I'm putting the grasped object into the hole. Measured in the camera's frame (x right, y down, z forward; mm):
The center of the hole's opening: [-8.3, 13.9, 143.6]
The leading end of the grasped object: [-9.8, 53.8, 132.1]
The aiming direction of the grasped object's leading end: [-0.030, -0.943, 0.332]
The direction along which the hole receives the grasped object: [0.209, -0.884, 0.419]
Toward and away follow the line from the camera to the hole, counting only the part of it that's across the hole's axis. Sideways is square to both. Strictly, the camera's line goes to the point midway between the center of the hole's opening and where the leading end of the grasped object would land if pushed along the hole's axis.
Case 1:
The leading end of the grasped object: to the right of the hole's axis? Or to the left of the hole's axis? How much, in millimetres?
right, 7.8 mm
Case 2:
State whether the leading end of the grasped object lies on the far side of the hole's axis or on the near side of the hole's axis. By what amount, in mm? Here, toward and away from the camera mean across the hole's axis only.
far side, 5.8 mm
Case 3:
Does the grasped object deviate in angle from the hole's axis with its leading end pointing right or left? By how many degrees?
left, 14°
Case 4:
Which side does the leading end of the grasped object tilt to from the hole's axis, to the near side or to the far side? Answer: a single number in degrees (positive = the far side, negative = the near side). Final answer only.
-5
